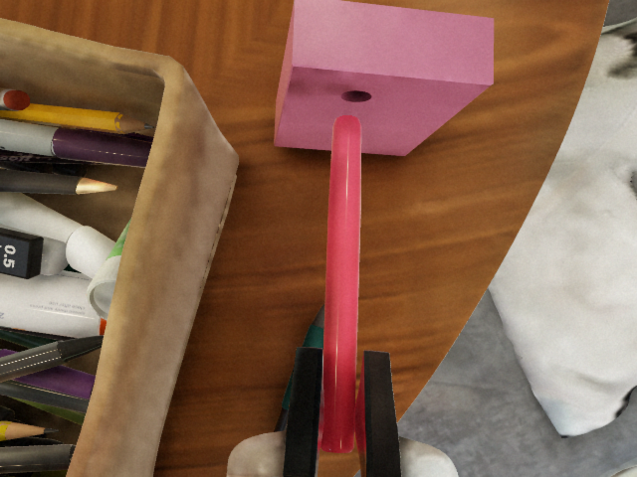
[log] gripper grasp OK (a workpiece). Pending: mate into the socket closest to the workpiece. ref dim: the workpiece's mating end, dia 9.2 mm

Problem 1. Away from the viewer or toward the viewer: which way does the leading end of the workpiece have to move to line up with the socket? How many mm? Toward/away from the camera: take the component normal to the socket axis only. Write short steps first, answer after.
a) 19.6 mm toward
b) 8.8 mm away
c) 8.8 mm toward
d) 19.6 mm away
Leading end at [347, 118], socket at [356, 96]
Gap along the axis ≈ 10.5 mm
Pushed straight in, it lands at [348, 86]
Its miss has a component of 10.3 px toward the viewer
Scale that way ≈ 1.17 px/mm
Offset = 10.3 / 1.17 = 8.8 mm
=> b
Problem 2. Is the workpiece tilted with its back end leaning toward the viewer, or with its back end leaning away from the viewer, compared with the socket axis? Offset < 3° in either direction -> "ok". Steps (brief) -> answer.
If it were straight, the workpiece would be seen about 71° from end-on
It's seen about 62° from end-on
Its back end leans 71 - 62 = 9° toward the viewer, so its leading end points away from the viewer
=> Toward
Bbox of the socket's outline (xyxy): [340, 90, 371, 102]
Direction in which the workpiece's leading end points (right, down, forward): [0.04, -0.96, 0.27]
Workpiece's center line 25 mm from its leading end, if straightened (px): [344, 196]
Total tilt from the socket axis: 10°
